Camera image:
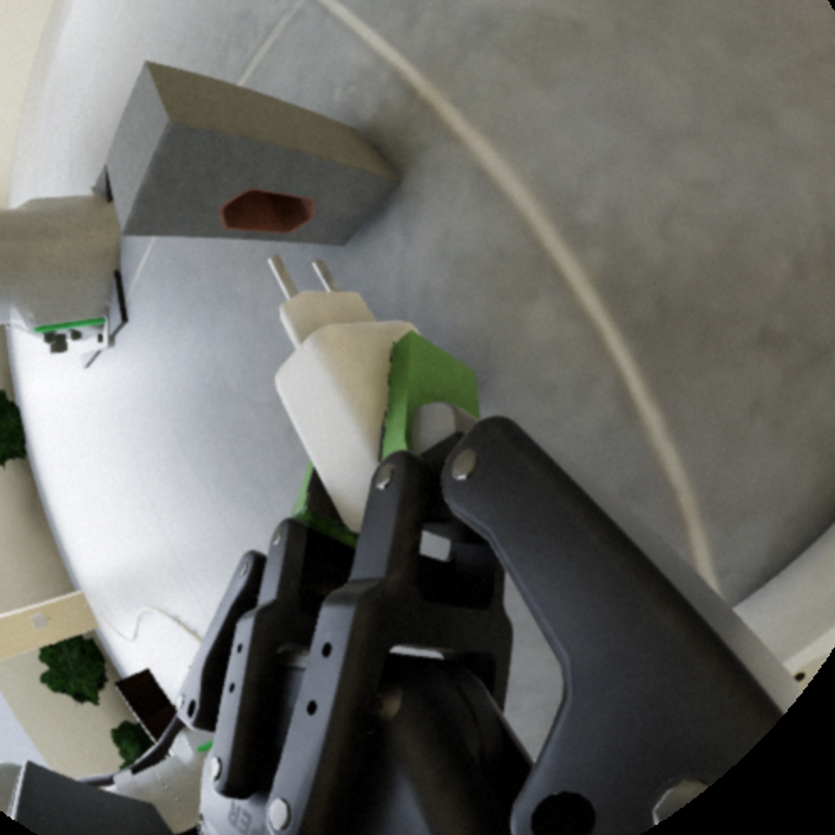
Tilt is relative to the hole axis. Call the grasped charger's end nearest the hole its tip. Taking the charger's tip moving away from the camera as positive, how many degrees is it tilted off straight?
4°

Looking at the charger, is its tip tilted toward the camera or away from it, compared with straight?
away

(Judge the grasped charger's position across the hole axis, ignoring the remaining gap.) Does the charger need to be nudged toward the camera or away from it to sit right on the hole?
Toward it

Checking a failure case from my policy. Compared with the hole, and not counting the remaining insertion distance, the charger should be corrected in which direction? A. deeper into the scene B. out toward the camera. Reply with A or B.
B
